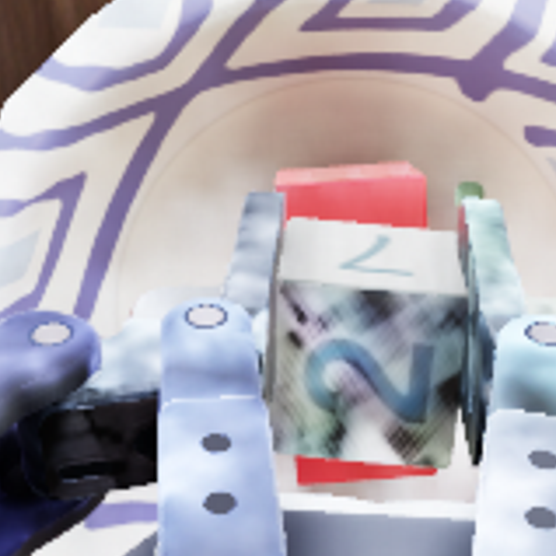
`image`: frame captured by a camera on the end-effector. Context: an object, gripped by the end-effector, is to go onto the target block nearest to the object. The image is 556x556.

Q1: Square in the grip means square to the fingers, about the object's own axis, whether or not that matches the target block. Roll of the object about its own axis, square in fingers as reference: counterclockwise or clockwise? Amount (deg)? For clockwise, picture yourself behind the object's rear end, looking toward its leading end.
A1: clockwise, 3°
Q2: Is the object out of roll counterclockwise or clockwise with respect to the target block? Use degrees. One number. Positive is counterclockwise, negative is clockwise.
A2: -8
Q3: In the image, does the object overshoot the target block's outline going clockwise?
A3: Yes.
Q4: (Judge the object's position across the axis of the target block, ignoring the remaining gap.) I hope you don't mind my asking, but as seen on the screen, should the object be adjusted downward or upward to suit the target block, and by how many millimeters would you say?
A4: Downward, 8.7 mm
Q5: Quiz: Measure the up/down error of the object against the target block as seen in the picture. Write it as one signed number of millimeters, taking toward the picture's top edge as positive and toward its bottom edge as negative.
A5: +8.7 mm
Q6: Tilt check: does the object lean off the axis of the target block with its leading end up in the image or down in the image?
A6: up
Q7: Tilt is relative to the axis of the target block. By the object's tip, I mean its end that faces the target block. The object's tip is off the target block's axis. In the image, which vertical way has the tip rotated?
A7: Up
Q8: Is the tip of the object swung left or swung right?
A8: It's swung right.
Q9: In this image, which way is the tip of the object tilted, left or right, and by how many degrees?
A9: Right, 4 degrees
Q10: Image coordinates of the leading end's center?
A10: (366, 303)
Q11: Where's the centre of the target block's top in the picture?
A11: (359, 335)
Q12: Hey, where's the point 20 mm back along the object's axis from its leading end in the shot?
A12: (365, 351)
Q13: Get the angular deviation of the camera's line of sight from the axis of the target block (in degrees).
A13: 14°
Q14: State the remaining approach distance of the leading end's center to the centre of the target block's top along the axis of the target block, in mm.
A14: Can't tell exactly when looking along the axis: roughly 0 to 18 mm. A look from the side would help.
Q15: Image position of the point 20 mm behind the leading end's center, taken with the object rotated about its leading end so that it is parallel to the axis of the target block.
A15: (375, 329)
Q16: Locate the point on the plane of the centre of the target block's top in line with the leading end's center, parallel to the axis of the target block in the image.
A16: (361, 290)
